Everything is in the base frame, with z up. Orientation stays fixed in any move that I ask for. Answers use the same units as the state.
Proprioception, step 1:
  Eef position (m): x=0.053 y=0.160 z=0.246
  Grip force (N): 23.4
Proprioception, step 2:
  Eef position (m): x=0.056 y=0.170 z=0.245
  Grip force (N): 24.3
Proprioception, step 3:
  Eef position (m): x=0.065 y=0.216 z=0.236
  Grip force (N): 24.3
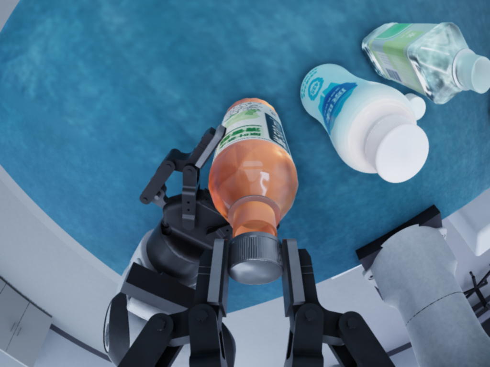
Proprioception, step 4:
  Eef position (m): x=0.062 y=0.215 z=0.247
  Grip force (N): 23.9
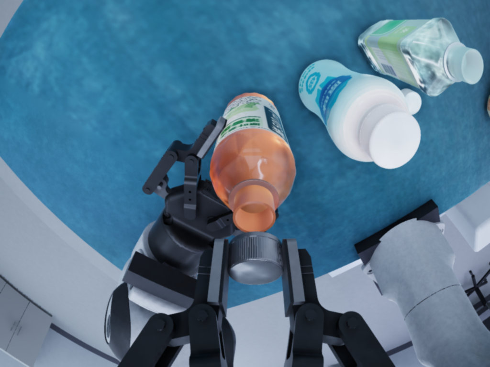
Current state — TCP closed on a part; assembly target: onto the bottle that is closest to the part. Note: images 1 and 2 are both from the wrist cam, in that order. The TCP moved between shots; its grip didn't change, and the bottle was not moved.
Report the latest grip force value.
23.9 N
